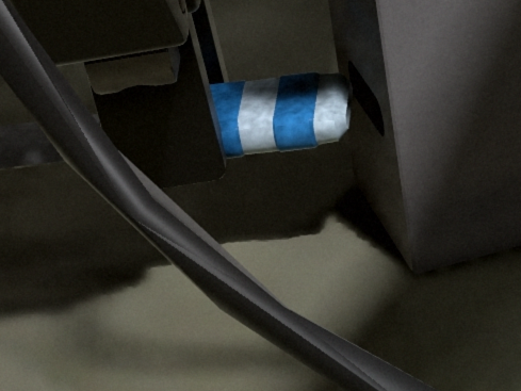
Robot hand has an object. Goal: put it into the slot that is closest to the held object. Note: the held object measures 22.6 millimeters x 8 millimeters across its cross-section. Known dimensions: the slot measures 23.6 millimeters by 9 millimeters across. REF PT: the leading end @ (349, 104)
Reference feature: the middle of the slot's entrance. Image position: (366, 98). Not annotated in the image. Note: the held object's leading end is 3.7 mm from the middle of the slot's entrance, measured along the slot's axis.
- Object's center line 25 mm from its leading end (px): (228, 119)
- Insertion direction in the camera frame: [0.94, -0.25, 0.21]
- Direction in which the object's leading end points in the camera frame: [0.98, -0.12, -0.13]
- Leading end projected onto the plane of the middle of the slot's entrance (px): (366, 100)

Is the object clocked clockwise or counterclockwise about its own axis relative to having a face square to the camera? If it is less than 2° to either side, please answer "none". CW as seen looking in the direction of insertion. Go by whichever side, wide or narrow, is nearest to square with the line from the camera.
Clockwise

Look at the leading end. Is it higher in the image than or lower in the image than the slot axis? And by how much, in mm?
0 mm

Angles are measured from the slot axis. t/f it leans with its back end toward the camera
false

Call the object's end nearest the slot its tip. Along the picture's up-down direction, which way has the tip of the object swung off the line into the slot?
Downward
